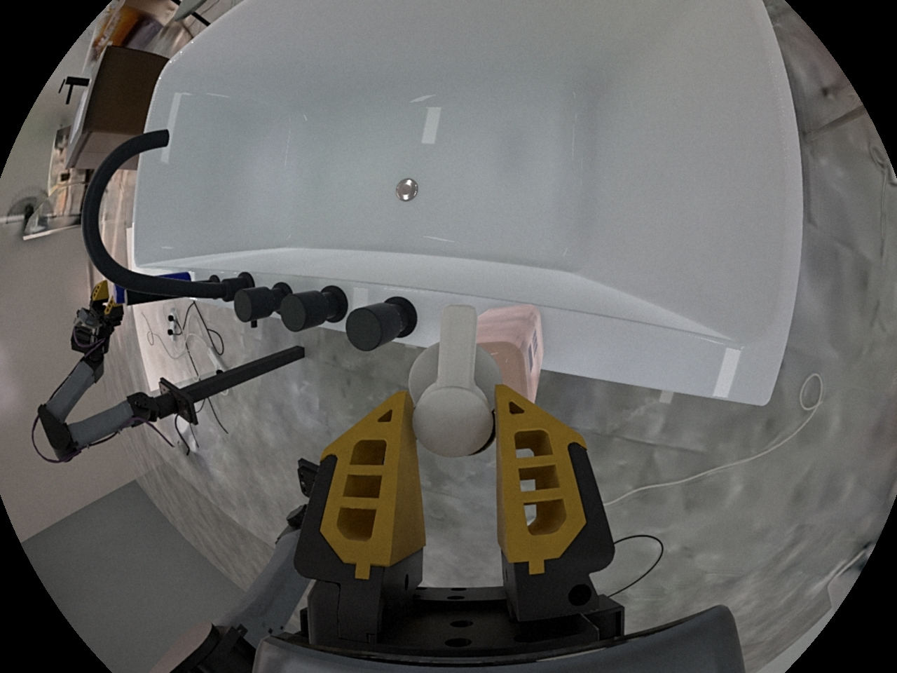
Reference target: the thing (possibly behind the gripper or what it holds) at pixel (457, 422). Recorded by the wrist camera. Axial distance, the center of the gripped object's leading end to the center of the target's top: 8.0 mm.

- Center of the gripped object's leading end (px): [455, 384]
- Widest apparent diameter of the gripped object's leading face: 93 px
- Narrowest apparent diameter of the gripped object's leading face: 86 px
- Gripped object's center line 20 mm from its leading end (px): [454, 403]
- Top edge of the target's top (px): [457, 383]
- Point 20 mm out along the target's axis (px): [444, 442]
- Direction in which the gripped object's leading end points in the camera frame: [0.05, -0.23, 0.97]
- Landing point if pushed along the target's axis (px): [460, 378]
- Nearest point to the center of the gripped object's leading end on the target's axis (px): [452, 429]
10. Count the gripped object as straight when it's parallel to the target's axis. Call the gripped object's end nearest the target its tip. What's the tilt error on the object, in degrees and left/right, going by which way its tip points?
16° left
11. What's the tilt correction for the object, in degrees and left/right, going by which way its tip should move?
16° right
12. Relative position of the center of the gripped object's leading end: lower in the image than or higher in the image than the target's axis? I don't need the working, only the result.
Higher
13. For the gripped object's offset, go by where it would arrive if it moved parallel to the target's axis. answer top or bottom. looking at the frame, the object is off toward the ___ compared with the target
top
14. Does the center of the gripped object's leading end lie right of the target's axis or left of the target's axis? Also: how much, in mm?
1.3 mm right
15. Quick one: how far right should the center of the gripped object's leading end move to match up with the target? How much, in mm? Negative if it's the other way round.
-1.3
